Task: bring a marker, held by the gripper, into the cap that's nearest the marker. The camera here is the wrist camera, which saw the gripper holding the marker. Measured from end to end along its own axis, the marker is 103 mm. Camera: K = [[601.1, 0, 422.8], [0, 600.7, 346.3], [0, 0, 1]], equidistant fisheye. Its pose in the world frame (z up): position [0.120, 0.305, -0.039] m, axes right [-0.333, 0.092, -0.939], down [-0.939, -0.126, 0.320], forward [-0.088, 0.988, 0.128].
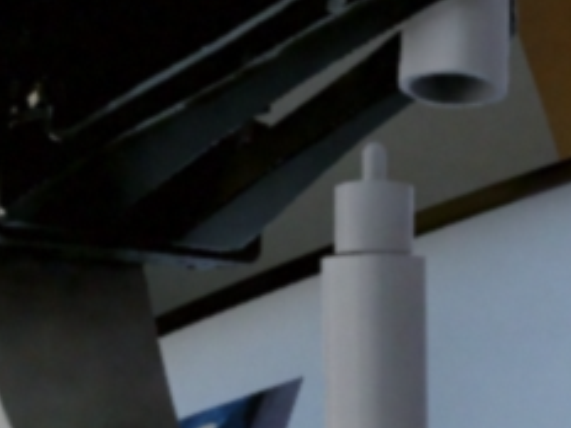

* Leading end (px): [374, 142]
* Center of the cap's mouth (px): [453, 89]
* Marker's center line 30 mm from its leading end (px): [376, 366]
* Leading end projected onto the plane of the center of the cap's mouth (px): [377, 102]

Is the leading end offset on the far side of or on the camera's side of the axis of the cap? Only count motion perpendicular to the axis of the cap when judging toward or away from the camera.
Far side

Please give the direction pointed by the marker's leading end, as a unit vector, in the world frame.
[0.95, 0.05, -0.32]

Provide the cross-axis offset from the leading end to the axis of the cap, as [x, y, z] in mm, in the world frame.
[-3.6, -5.4, -9.9]

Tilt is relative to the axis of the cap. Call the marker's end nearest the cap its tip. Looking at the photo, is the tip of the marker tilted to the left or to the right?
To the left.

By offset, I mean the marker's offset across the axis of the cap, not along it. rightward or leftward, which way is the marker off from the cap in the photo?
leftward

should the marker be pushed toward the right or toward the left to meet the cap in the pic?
toward the right

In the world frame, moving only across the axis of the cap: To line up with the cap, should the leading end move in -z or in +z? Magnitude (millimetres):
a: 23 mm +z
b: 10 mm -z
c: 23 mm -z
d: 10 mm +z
b

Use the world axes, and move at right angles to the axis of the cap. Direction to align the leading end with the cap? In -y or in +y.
-y

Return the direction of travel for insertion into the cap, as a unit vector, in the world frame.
[0.92, 0.07, -0.38]

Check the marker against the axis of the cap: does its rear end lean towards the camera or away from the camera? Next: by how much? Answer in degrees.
Away, 1 degree
